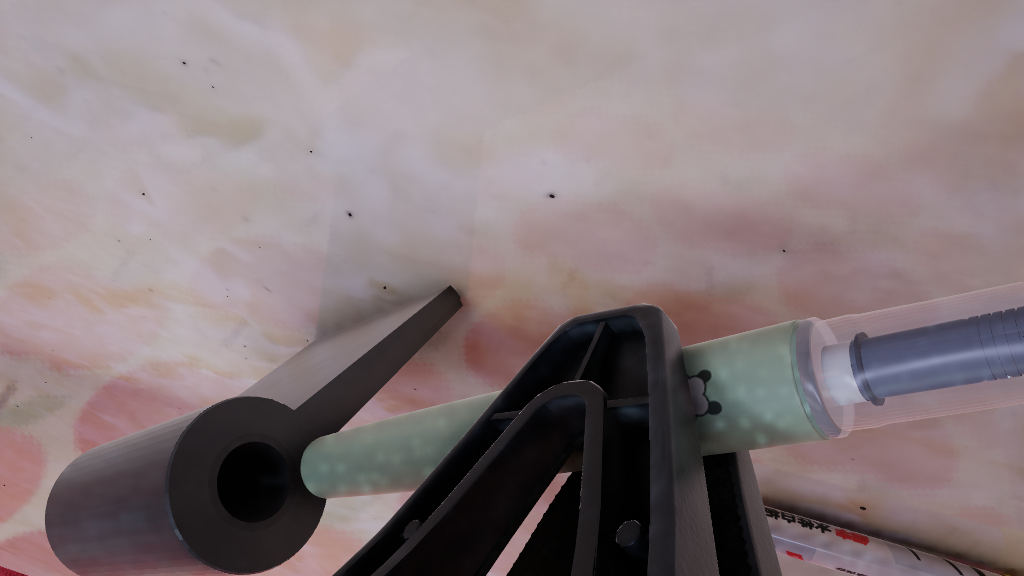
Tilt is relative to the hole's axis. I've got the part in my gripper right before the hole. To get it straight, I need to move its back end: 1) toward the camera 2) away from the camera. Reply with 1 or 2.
1
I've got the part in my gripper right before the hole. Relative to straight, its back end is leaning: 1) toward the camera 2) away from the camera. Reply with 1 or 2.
2
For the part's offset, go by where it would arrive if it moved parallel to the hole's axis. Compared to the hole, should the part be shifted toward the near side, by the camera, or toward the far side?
Toward the near side, 10 mm.
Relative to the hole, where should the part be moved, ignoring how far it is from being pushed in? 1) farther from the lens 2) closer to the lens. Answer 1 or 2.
2
